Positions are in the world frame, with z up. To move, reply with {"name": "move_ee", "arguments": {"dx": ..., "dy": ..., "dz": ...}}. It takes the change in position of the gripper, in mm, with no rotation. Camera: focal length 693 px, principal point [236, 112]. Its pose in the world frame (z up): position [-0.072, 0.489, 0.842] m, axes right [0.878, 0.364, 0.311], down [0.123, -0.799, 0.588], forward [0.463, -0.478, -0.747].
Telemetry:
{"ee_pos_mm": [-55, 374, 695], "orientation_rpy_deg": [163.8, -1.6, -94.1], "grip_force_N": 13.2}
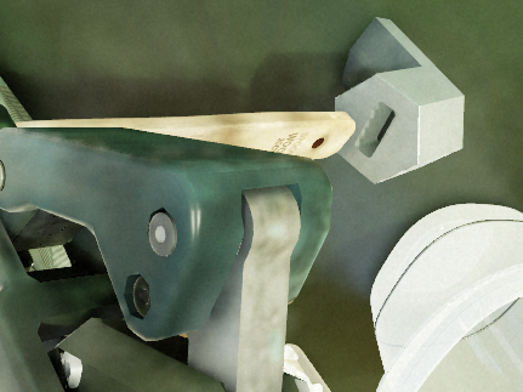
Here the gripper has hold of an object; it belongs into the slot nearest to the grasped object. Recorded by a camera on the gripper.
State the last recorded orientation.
[163.8, -1.6, -94.1]
